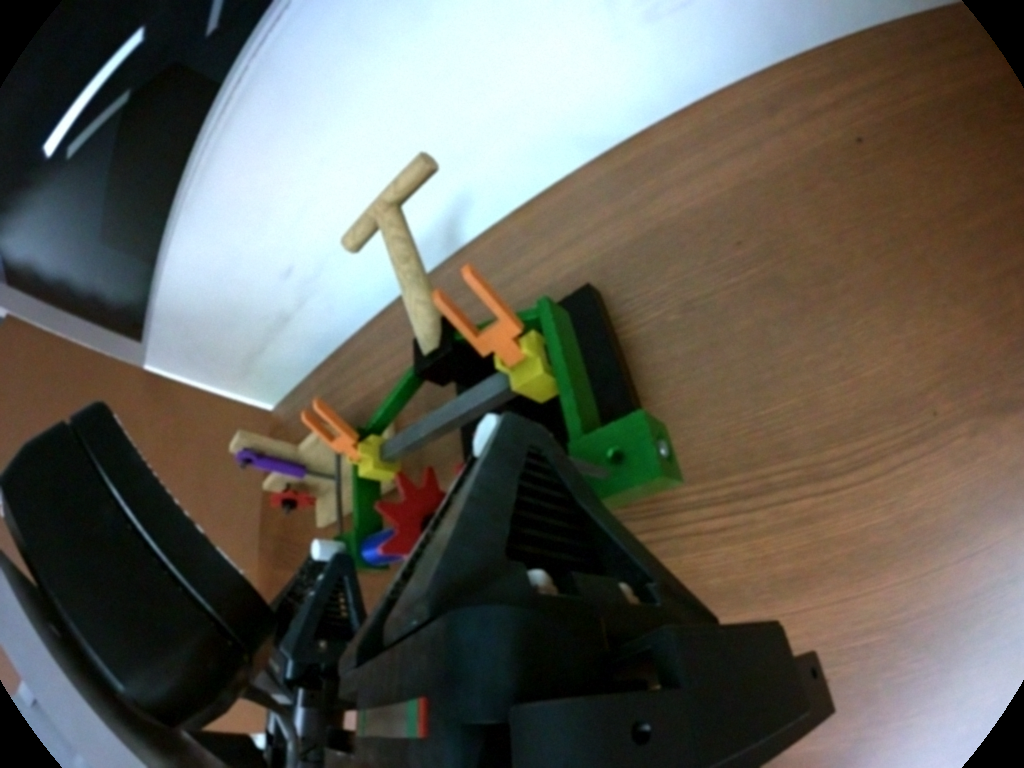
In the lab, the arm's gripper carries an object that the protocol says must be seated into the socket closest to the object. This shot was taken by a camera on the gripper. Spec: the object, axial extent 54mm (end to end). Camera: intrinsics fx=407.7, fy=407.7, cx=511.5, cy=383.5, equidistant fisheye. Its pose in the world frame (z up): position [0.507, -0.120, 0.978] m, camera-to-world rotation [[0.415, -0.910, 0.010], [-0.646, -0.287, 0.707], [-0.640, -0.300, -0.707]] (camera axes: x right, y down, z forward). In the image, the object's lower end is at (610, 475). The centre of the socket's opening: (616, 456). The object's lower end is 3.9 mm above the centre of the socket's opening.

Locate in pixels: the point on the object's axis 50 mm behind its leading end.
(495, 439)
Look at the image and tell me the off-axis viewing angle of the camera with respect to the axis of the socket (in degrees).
28°
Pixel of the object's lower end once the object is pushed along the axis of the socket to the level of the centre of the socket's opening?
(614, 476)
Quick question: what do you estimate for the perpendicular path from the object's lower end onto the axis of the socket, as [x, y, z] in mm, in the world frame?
[7.0, 3.0, 0.0]
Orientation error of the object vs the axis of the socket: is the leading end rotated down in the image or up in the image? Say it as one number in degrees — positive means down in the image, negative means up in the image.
0
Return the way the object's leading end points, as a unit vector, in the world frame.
[0.05, -0.35, -0.94]
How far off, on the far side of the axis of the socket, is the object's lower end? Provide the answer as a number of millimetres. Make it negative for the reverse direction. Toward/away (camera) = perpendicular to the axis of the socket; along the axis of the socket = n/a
-1.9
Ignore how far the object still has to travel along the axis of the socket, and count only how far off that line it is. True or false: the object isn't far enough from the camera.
True
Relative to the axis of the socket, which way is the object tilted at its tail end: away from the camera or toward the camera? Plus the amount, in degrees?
Away, 20°
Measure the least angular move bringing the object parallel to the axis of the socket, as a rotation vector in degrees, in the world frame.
[20, 3, 0]
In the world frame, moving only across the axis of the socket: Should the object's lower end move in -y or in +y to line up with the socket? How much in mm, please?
+y, 3.0 mm
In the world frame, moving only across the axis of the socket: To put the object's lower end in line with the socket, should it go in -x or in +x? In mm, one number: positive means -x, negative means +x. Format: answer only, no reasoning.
-7.0
